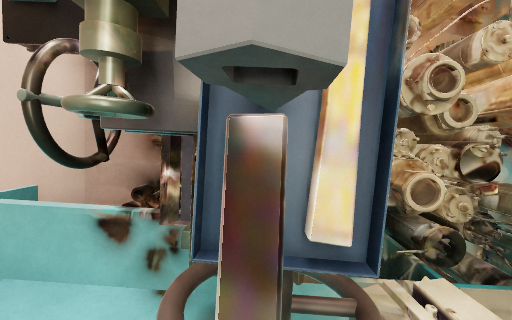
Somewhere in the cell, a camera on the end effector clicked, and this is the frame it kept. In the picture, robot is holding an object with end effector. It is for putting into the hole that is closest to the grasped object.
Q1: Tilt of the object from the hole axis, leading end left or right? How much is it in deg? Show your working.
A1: Leading end at (259, 118)
50 mm back along its center line: (250, 292)
If it were straight, that would be at (248, 279)
The difference has a component of 2.8 px right
At about 3.35 px/mm, that's 2.8 / 3.35 = 0.8 mm
Its rear end leans asin(0.8 / 50) = 1° that way, so its leading end points left
Answer: 1 deg left
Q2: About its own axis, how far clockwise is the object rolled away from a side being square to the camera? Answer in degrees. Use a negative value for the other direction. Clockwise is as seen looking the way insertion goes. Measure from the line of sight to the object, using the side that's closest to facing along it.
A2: -7
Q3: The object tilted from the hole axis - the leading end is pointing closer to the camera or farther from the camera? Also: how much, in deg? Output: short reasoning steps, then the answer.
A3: If it were straight, the object would be seen about 85° from end-on
It's seen about 76° from end-on
Its rear end leans 85 - 76 = 9° closer to the camera, so its leading end points farther from the camera
Answer: 9 deg farther
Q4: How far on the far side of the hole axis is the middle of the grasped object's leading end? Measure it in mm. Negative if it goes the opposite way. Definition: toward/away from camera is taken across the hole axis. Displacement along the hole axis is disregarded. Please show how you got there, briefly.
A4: Leading end at (259, 118), hole at (262, 76)
Gap along the axis ≈ 9.8 mm
Pushed straight in, it lands at (262, 85)
Its miss has a component of 8.1 px farther from the camera
Scale that way ≈ 0.89 px/mm
Offset = 8.1 / 0.89 = 9.1 mm
Answer: 9.1
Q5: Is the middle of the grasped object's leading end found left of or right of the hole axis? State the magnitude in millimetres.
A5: 0.2 mm right
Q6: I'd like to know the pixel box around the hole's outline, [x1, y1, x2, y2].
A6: [219, 65, 299, 85]
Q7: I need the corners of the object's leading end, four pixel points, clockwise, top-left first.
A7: (225, 111), (288, 112), (288, 124), (237, 123)
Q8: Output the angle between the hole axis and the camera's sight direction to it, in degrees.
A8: 76
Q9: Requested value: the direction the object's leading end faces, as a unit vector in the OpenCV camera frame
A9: [0.05, -1.00, 0.07]
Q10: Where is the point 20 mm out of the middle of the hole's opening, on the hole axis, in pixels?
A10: (256, 154)
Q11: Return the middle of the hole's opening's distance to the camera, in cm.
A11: 6.6 cm
